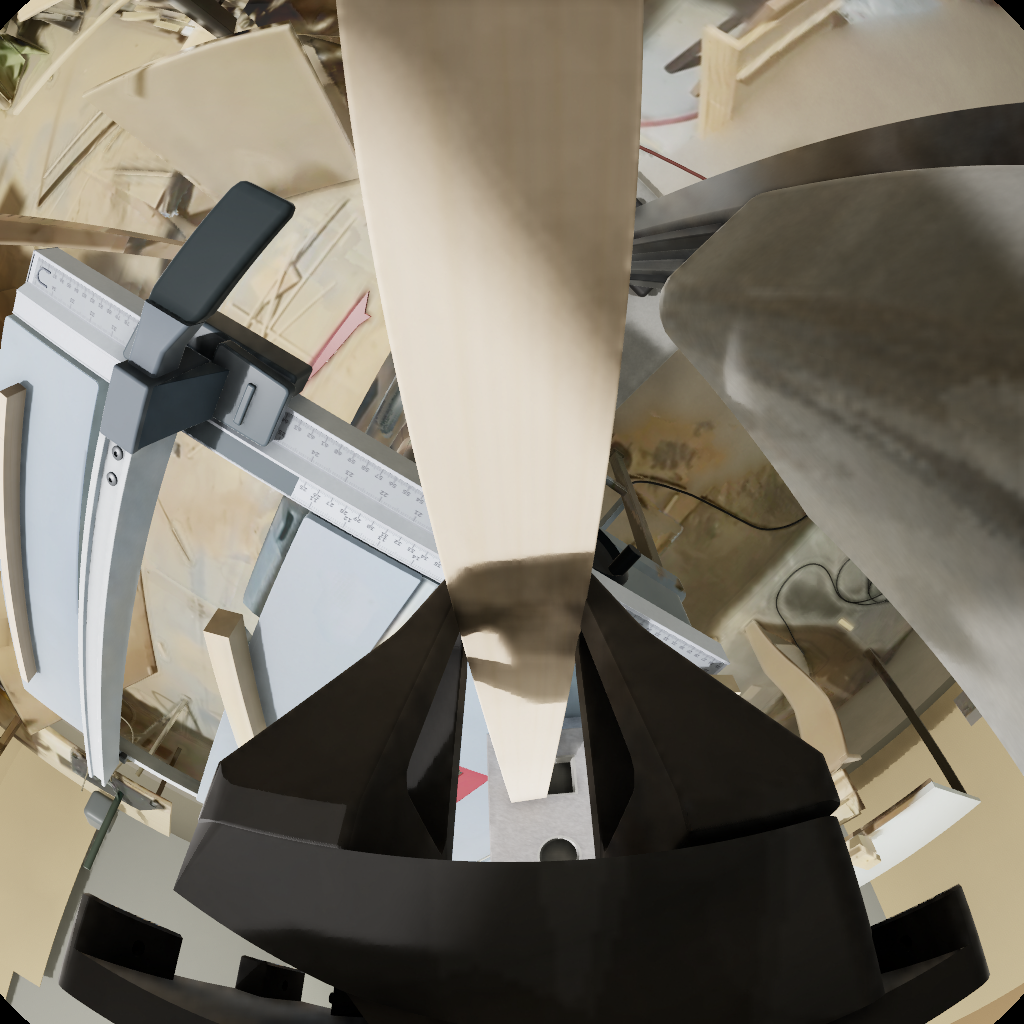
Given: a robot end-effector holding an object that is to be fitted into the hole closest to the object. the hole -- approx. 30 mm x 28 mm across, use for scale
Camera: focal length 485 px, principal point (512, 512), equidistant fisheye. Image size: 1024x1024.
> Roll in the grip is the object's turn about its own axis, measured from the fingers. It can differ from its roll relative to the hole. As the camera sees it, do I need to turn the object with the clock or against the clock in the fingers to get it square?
with
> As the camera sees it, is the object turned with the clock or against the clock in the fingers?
against
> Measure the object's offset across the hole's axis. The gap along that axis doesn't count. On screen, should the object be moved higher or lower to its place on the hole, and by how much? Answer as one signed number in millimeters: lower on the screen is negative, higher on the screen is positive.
+6.3 mm
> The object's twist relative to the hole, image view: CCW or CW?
CCW
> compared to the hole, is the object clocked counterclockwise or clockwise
counterclockwise
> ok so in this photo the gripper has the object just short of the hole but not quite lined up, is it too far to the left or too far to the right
too far to the left
